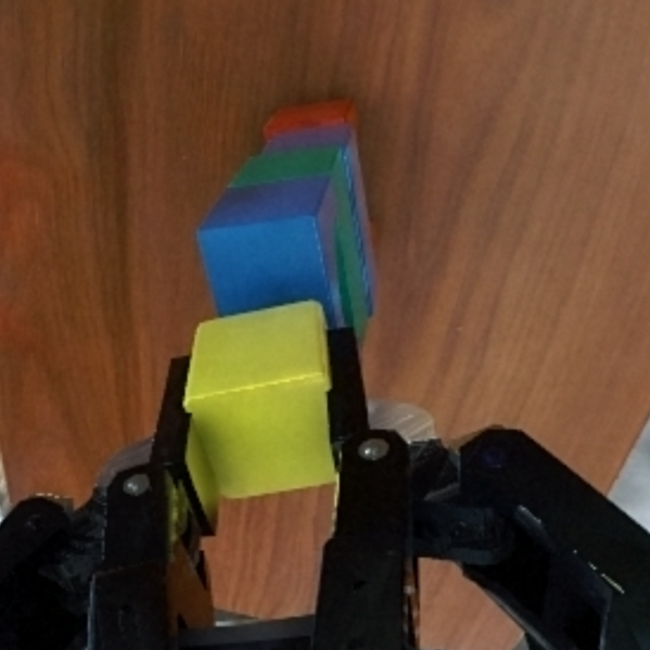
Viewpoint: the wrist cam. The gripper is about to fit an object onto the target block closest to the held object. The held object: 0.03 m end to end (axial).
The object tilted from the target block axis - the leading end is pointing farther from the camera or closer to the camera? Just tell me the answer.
Farther

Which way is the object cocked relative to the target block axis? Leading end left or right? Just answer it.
Left

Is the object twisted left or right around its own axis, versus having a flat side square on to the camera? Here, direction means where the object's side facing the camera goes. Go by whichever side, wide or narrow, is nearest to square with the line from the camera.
Left
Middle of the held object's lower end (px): [272, 360]
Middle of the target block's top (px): [279, 336]
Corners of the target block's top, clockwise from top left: [192, 232], [315, 215], [356, 427], [251, 433]
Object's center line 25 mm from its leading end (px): [271, 428]
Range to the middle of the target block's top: 17.2 cm
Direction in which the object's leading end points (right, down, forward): [-0.01, -0.58, 0.81]
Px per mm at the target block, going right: 4.1
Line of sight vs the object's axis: 34°
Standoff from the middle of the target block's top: 9.6 mm
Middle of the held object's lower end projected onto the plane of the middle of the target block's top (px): [279, 338]
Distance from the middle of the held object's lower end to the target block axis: 0.6 mm
